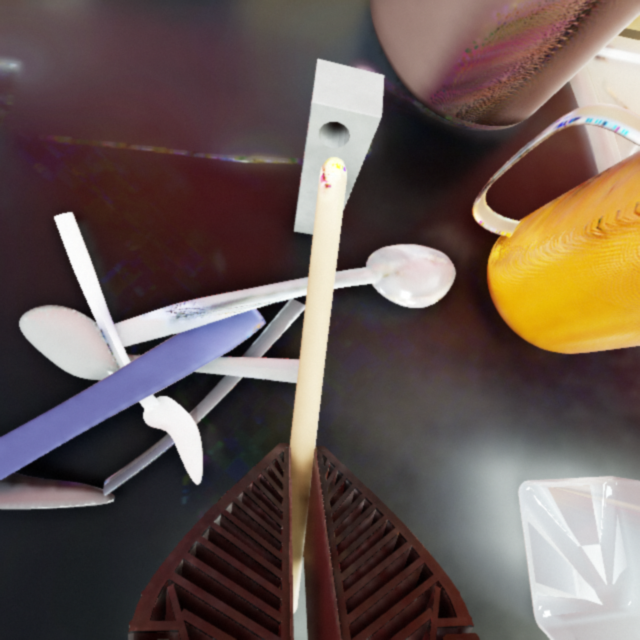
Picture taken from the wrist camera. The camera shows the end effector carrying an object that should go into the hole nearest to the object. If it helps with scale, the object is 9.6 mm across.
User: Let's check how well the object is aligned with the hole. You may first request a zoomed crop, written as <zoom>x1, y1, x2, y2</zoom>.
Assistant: <zoom>210, 90, 410, 290</zoom>
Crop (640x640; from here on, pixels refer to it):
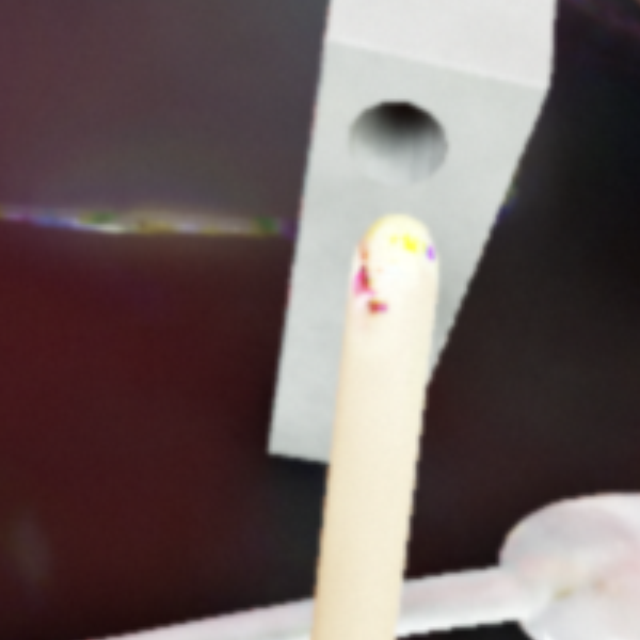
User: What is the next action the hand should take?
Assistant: Swing the object's tail end 3° towards the camera, pivoting on its leading end. Shift the object 1.1 mm left and 5.1 mm towards the camera. Then push it straight in.
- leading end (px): (399, 226)
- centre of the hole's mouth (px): (397, 145)
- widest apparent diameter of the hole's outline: 101 px
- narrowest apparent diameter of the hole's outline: 84 px
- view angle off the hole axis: 45°
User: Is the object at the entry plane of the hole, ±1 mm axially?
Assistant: no
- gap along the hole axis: 5.5 mm
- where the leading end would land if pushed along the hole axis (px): (403, 184)
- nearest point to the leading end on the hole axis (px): (392, 188)
